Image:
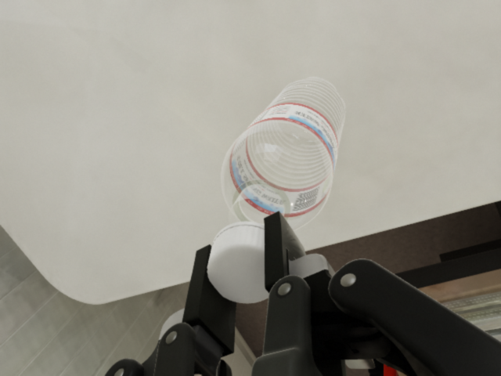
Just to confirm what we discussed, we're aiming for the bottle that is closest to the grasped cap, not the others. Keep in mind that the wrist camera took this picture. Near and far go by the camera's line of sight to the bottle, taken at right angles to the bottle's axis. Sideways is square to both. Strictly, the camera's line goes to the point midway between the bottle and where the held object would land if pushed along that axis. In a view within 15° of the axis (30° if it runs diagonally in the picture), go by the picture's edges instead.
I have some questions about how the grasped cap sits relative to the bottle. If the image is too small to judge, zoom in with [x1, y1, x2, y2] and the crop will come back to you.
[210, 160, 370, 320]
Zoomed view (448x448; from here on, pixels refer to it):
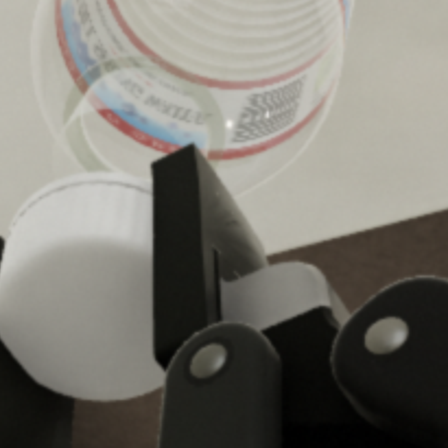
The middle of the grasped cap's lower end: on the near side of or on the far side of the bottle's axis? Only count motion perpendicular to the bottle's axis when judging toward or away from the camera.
Near side
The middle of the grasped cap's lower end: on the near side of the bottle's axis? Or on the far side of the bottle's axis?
Near side
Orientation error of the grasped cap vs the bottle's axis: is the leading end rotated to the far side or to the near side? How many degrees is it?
Far side, 7°
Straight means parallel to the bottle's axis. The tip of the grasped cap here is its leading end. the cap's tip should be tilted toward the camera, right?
yes
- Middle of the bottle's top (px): (141, 132)
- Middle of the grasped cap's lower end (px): (104, 256)
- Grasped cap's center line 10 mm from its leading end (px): (99, 300)
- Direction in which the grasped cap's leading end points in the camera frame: [0.06, -0.44, 0.90]
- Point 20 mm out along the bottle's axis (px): (109, 193)
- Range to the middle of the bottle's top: 18.2 cm
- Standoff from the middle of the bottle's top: 0.0396 m
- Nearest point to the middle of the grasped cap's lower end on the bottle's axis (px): (71, 267)
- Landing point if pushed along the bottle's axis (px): (169, 121)
